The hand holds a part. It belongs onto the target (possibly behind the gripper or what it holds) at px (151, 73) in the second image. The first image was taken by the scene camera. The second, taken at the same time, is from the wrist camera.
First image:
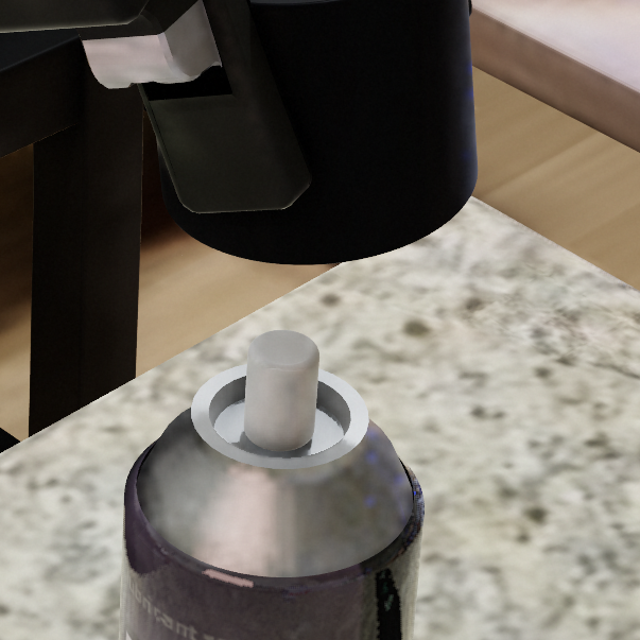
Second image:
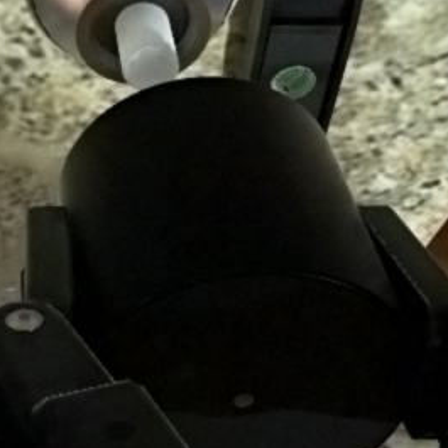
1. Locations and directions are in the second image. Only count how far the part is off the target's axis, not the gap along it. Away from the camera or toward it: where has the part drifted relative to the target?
Away from it
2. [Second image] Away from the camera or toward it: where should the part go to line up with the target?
Toward it
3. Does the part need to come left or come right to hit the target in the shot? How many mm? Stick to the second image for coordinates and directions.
Left, 3.7 mm
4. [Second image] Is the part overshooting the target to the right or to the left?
right
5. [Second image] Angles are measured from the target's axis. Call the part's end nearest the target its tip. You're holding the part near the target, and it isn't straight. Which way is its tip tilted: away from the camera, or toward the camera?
away
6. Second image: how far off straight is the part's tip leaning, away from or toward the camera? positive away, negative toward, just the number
+7°
